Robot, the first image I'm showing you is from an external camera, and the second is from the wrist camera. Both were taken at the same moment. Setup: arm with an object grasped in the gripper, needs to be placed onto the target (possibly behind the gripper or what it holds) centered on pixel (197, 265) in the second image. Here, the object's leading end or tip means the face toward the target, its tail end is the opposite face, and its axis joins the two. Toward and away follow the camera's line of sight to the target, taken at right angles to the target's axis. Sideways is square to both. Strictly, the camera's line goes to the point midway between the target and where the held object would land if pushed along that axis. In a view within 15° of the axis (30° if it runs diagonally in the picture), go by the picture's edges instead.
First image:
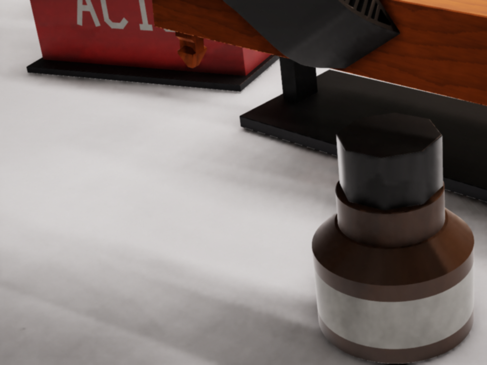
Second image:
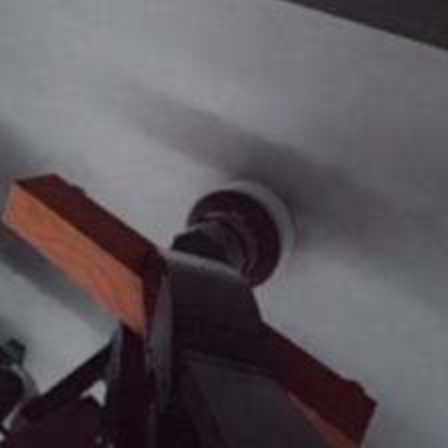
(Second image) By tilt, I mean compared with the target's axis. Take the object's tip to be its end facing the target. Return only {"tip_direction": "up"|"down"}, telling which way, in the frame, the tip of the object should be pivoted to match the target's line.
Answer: {"tip_direction": "up"}
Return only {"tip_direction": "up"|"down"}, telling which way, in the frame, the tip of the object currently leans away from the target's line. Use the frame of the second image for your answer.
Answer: {"tip_direction": "down"}
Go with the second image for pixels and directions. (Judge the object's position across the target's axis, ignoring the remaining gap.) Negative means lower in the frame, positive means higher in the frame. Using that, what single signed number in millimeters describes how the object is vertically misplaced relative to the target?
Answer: -4.0 mm
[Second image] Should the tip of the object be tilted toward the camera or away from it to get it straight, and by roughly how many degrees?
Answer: Away from the camera, 2.6°
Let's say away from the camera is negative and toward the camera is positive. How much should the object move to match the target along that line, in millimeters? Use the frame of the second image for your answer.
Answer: -2.1 mm
